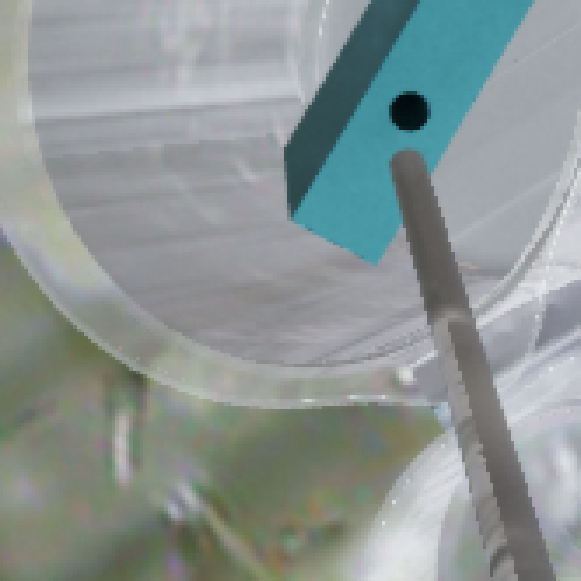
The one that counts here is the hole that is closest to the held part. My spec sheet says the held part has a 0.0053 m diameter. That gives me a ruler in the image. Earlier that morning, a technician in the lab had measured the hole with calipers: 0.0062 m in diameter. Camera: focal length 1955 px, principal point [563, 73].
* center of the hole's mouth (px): [409, 111]
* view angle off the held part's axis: 17.4 deg
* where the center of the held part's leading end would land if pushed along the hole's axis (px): [399, 143]
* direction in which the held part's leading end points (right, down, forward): [-0.16, -0.24, 0.96]

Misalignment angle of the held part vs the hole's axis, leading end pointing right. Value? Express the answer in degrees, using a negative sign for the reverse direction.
0.0

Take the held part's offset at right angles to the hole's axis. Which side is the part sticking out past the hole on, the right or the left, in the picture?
left

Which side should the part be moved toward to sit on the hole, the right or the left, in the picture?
right
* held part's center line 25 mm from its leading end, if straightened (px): [421, 204]

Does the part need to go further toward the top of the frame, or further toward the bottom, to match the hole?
Further toward the top

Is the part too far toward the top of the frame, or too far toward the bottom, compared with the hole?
Too far toward the bottom

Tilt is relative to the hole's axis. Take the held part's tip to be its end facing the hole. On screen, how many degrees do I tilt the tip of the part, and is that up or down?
3.3°, down

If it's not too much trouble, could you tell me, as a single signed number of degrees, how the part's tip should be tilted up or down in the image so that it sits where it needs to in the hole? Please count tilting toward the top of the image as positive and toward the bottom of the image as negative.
-3.3°
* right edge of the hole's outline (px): [429, 110]
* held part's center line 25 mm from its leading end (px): [421, 214]

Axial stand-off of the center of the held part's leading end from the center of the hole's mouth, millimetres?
Unclear when looking along the axis: roughly 0 to 27 mm. A look from the side would help.
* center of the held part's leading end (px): [406, 161]
